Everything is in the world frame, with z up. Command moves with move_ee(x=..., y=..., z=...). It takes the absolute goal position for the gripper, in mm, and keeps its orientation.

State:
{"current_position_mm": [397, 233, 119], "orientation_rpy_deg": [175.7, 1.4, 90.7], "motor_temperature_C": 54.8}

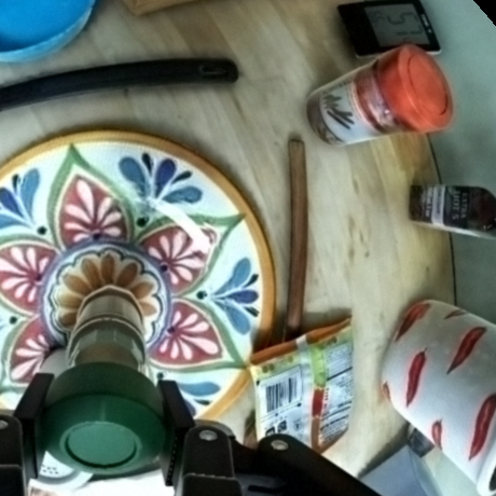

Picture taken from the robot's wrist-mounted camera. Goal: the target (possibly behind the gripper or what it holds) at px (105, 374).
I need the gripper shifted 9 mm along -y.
move_ee(x=397, y=224, z=119)
